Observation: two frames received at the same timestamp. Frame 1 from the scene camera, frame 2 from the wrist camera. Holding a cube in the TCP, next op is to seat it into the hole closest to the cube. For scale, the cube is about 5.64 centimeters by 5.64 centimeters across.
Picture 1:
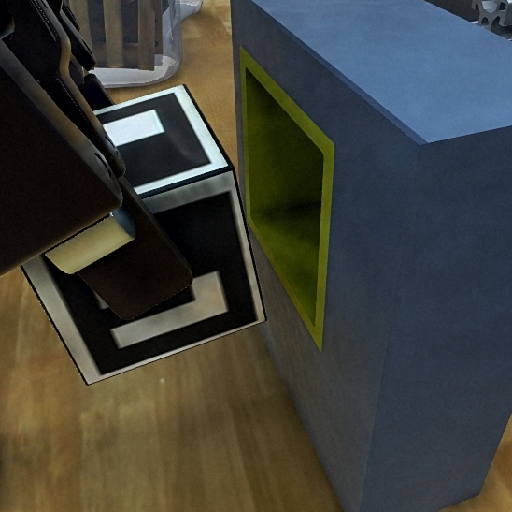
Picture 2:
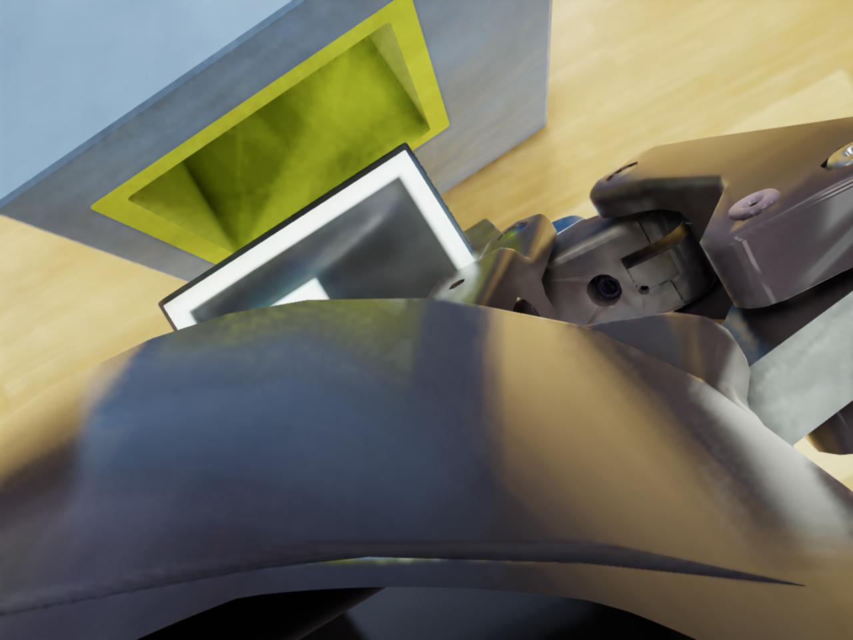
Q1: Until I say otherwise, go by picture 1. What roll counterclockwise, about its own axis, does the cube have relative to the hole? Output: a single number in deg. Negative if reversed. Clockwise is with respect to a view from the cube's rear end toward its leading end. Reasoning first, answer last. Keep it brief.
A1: Across its leading end, its midline runs from [207, 118] to [241, 264]
Matched to the hole, that would run from [207, 119] to [241, 263]
So it's rolled about 1° counterclockwise
Answer: 1
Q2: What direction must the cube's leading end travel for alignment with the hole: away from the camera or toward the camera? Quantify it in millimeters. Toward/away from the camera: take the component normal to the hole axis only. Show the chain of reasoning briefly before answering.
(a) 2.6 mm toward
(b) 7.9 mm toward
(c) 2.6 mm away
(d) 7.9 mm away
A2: Picture 1: leading end at [226, 198], hole at [278, 193]
Picture 2: leading end at [311, 235], hole at [302, 159]
Let g be the gap along the axis, d the offset away from picture 1's camera, and s the offset downward in picture 1
s ≈ -1.8 mm
In picture 1 it looks 16.4 mm out along the axis: 0.95 g + 0.3 d = 16.4
In picture 2 it looks -7.2 mm across the axis (right is positive): -0.76 d + 0.65 s = -7.2
Solving: g = 14.8 mm, d = 7.9 mm
Answer: b
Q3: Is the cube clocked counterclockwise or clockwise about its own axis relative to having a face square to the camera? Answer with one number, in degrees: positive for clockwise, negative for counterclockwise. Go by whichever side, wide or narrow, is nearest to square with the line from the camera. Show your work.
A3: Across its leading end, its midline runs from [207, 118] to [241, 264]
Square to the camera, that would run from [197, 111] to [254, 284]
So it's rolled about 35° clockwise
Answer: 35
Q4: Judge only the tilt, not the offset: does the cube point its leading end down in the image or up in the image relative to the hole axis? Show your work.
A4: Leading end at [226, 198]
20 mm back along its center line: [164, 218]
If it were straight, that would be at [162, 211]
The difference has a component of 6.7 px down in the image
At about 3.29 px/mm, that's 6.7 / 3.29 = 2.0 mm
Its rear end leans asin(2.0 / 20) = 6° that way, so its leading end points up in the image
Answer: up
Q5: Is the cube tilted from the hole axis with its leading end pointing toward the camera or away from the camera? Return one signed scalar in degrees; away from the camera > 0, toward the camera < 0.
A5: -5
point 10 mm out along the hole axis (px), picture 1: [247, 199]
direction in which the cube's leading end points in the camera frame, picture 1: [0.94, -0.31, 0.14]
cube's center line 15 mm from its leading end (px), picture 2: [347, 292]
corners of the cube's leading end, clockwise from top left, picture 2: [154, 302], [405, 139], [428, 184], [244, 303]
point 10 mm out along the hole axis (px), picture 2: [325, 195]
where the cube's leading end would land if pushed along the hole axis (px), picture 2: [278, 181]
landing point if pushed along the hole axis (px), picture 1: [270, 188]
